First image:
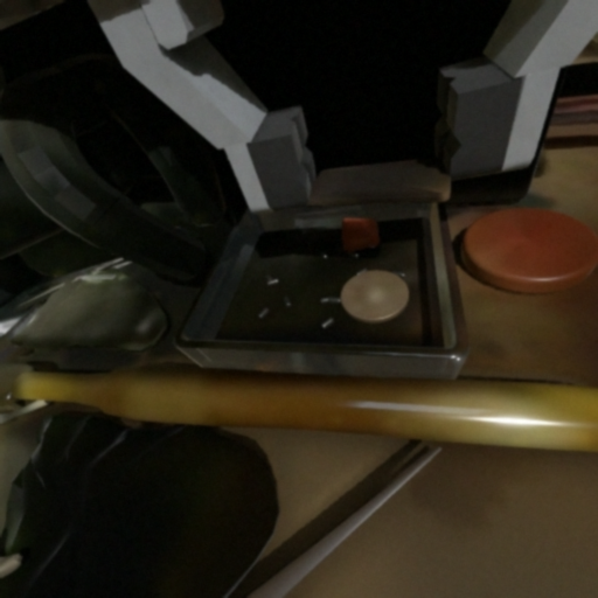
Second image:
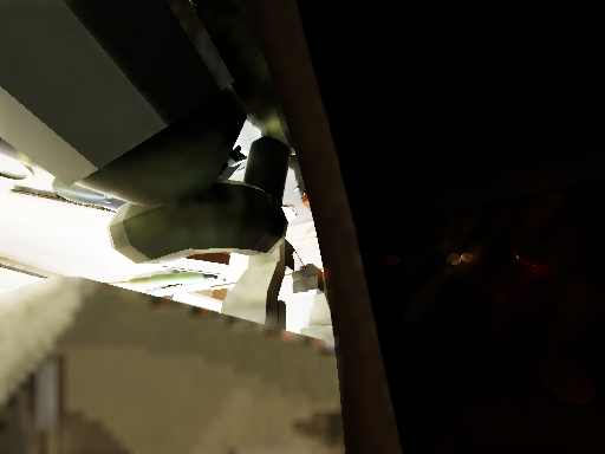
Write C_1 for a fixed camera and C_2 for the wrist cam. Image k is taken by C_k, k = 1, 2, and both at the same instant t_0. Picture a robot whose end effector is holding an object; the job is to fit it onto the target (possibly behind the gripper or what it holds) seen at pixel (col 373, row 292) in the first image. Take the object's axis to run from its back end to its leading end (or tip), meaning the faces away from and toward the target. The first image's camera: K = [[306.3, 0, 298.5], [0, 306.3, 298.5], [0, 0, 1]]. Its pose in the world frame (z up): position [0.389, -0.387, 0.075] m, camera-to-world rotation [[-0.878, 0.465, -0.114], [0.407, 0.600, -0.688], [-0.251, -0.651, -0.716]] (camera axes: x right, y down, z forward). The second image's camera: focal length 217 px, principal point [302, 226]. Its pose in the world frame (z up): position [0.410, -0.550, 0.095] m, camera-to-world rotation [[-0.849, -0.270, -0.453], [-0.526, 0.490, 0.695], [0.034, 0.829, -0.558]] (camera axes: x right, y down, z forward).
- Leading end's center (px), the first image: [375, 187]
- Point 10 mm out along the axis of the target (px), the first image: [370, 268]
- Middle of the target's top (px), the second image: [280, 215]
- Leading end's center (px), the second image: [286, 258]
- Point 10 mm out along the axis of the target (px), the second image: [280, 227]
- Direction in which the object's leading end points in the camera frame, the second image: [-0.06, -0.82, 0.57]
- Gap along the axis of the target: 32.0 mm
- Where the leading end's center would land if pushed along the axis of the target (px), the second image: [287, 216]
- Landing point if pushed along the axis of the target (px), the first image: [382, 283]

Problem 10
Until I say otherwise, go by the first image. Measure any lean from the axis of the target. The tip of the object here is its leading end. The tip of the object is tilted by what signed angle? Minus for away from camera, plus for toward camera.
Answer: +2°

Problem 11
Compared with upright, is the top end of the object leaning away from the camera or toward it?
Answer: away

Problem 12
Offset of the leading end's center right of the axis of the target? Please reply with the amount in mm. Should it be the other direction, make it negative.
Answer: 3.0

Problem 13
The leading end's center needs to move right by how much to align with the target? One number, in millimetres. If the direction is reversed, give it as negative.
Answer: -3.0

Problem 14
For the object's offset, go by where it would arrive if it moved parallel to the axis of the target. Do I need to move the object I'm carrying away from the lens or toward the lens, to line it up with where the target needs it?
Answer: I need to move it toward the lens.

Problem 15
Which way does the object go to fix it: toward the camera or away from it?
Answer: Toward the camera, 3.4 mm.

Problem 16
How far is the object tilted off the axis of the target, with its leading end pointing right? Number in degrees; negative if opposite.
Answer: 0
